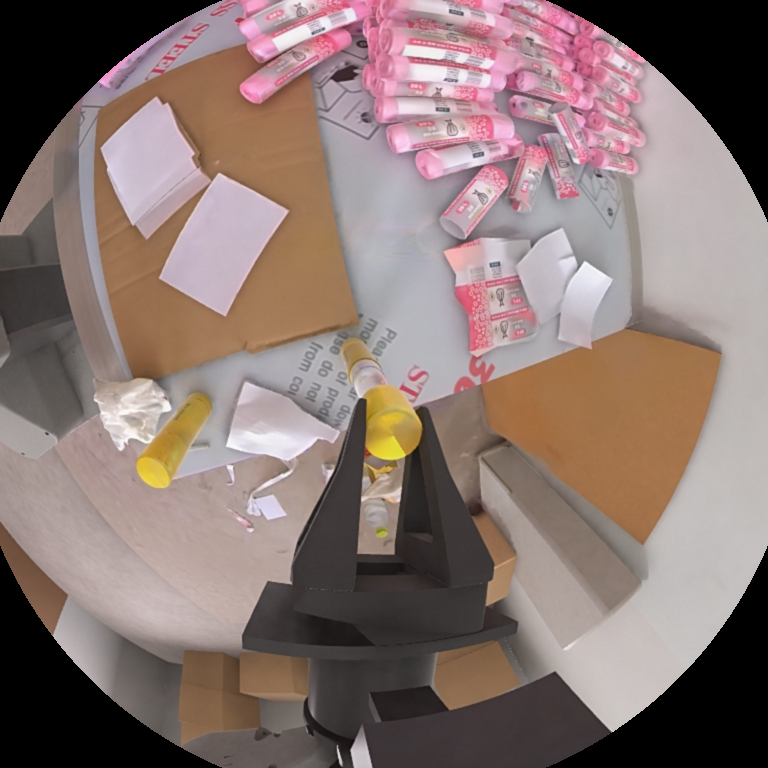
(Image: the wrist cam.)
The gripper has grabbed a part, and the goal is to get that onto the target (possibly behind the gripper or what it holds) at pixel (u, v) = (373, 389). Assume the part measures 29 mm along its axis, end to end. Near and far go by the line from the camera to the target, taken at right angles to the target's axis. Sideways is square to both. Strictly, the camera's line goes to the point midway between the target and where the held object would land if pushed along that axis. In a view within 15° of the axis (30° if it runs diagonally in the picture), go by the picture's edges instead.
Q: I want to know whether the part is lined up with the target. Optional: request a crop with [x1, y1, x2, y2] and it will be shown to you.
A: [320, 350, 420, 450]
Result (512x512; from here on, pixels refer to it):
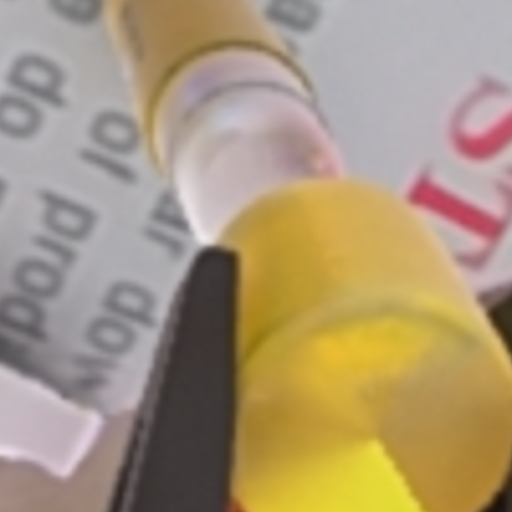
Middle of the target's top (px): (271, 204)
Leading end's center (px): (325, 299)
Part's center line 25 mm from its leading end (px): (369, 416)
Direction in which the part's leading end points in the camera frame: [-0.15, -0.32, 0.94]
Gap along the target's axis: 3.37 cm
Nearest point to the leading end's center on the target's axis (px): (335, 329)

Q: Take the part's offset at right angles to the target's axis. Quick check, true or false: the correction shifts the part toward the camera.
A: False

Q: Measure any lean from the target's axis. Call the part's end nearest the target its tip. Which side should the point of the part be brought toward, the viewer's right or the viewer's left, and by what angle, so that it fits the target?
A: The viewer's left, 3°

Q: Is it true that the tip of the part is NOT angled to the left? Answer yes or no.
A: yes

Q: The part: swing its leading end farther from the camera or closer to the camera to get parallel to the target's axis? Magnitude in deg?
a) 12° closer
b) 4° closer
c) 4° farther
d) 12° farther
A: b
